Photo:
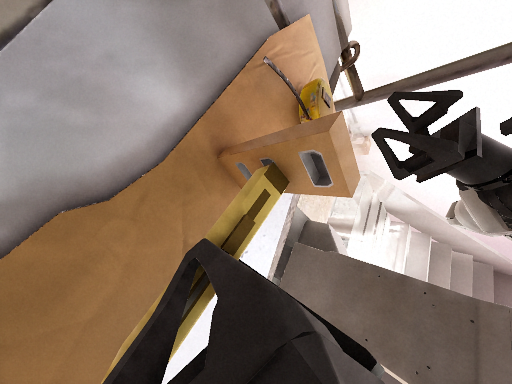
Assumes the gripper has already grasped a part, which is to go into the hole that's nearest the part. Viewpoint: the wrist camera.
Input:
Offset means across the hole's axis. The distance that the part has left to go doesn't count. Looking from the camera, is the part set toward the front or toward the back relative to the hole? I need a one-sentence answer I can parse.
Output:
It is set toward the front.
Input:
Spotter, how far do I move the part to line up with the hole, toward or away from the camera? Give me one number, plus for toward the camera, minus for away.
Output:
-2.8 mm
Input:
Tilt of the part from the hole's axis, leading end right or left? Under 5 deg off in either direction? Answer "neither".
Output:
neither
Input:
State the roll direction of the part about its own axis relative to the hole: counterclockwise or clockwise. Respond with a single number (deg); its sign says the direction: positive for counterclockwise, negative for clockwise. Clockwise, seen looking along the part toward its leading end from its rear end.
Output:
11
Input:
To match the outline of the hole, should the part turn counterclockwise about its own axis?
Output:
No
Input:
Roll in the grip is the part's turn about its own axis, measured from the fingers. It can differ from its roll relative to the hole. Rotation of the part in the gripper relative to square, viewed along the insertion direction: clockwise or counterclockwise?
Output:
Counterclockwise
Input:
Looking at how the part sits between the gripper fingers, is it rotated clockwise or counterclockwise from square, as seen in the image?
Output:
Counterclockwise
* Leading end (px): [276, 173]
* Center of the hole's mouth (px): [274, 172]
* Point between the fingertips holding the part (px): [214, 256]
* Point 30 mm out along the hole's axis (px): [254, 198]
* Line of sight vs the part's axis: 55 deg
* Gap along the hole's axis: 1.2 mm
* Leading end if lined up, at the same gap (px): [273, 173]
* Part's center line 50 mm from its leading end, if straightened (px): [240, 221]
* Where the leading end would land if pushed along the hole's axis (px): [277, 172]
